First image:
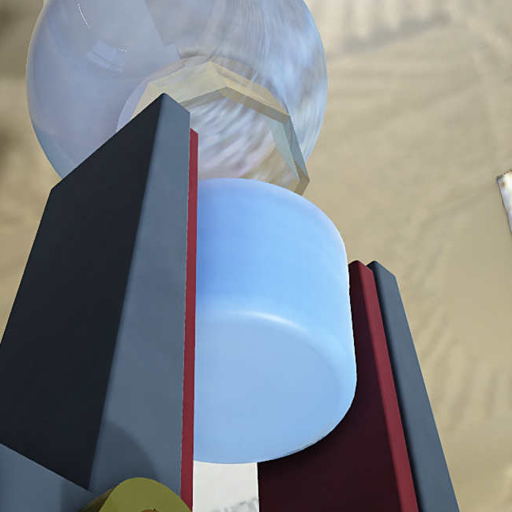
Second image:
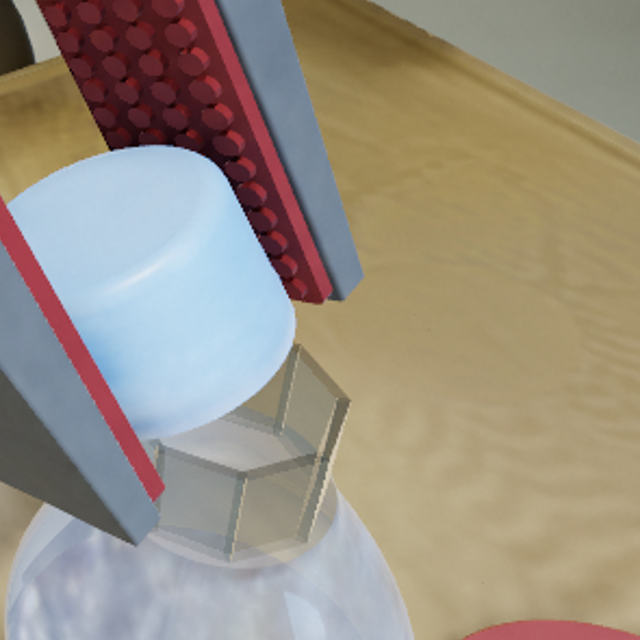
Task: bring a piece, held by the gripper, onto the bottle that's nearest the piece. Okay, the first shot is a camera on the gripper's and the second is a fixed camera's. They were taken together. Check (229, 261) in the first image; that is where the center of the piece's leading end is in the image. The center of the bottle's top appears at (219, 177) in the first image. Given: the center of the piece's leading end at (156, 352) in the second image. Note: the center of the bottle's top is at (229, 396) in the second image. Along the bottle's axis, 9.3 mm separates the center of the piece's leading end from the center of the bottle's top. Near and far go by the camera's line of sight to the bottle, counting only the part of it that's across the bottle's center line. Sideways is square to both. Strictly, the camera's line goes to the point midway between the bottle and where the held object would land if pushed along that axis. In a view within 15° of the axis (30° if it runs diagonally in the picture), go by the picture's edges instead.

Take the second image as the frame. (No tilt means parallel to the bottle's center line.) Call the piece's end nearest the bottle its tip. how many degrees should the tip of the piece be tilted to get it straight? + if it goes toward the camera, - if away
-3°

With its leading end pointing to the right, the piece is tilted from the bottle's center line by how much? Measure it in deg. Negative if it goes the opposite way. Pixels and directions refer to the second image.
24

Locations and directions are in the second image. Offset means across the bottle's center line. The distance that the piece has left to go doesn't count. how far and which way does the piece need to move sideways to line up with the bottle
9 mm right

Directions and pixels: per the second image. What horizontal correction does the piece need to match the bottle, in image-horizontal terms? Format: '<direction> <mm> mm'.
right 9 mm

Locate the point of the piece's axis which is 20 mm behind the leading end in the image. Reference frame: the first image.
(226, 380)

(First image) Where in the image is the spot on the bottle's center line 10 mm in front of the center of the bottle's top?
(229, 200)

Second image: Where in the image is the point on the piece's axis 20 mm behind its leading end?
(90, 235)

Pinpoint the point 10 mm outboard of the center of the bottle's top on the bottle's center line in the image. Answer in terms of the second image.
(237, 344)

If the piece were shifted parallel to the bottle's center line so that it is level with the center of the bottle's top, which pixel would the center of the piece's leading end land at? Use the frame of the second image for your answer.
(152, 399)

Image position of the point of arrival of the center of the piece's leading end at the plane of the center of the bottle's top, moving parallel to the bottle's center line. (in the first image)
(219, 236)
